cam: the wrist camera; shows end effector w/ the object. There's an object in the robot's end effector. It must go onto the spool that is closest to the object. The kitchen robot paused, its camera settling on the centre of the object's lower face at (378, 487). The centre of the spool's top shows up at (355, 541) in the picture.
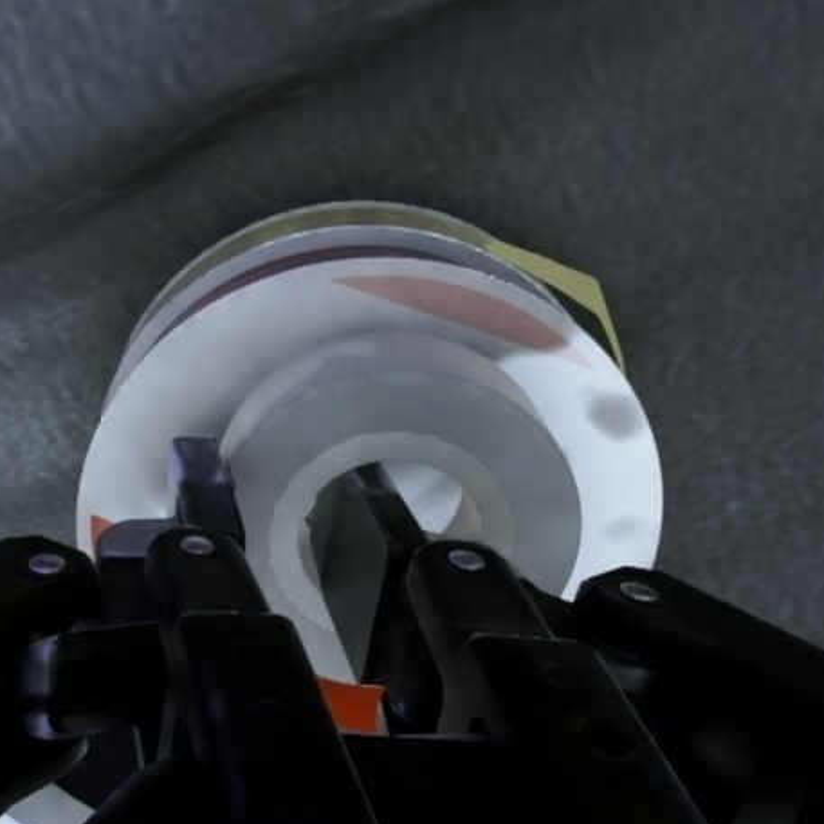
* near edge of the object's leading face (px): (345, 335)
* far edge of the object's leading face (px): (407, 623)
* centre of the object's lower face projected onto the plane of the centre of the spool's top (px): (376, 480)

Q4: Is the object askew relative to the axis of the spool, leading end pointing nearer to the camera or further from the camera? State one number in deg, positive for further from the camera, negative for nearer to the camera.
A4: +1

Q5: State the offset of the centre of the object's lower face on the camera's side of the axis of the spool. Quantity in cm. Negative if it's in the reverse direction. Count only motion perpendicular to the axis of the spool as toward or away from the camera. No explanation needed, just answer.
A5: +1.08

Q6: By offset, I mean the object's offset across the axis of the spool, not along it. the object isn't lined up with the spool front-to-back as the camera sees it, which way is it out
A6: forward, toward the camera
